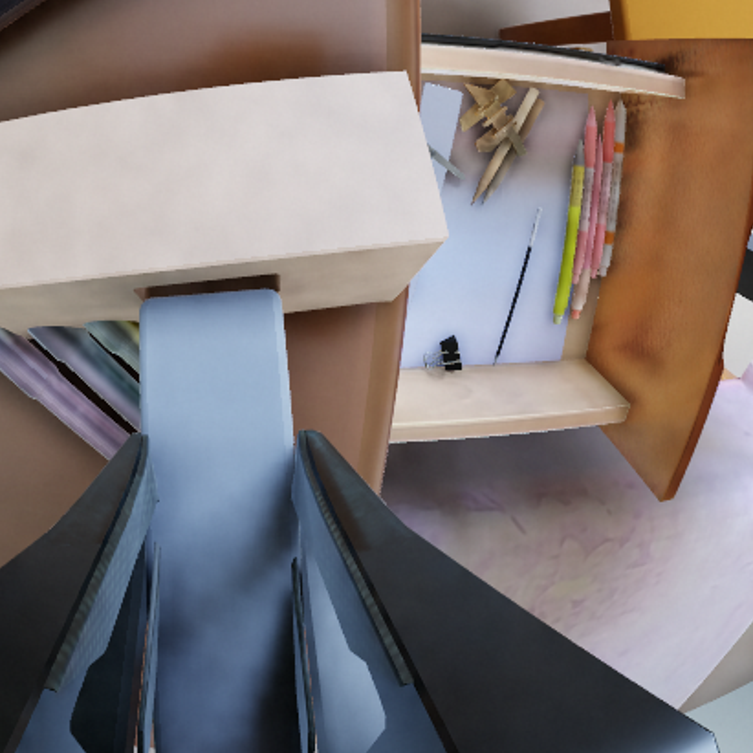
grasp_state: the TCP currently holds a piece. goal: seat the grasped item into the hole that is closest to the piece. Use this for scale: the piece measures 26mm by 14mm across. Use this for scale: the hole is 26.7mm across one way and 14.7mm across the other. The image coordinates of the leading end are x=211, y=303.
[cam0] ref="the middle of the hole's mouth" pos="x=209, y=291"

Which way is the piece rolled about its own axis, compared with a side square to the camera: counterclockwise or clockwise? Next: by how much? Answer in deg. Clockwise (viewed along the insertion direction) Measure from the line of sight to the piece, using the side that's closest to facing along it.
Counterclockwise, 4°

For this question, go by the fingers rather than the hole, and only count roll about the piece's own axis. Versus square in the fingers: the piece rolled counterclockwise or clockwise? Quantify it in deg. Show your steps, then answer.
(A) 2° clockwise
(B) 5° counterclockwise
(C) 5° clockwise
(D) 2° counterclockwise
Across its leading end, its midline runs from x=146, y=308 to x=278, y=298
Square in the fingers, that would run from x=145, y=306 to x=277, y=299
So it's rolled about 5° counterclockwise
Answer: B

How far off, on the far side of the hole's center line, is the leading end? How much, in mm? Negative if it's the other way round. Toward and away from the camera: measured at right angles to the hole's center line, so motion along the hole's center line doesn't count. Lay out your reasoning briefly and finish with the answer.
Leading end at x=211, y=303, hole at x=209, y=291
Gap along the axis ≈ 1.9 mm
Pushed straight in, it lands at x=210, y=294
Its miss has a component of 3.0 px to the far side
Scale that way ≈ 1.33 px/mm
Offset = 3.0 / 1.33 = 2.3 mm
Answer: 2.3

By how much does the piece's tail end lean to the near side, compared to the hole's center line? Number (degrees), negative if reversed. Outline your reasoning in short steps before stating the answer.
If it were straight, the piece would be seen about 77° from end-on
It's seen about 71° from end-on
Its tail end leans 77 - 71 = 6° to the near side, so its leading end points to the far side
Answer: 6
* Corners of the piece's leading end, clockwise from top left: x=138, y=296, x=278, y=285, x=277, y=309, x=152, y=319
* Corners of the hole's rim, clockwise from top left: x=131, y=288, x=281, y=272, x=279, y=293, x=147, y=306
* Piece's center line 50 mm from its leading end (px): x=225, y=572
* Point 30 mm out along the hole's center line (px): x=222, y=452
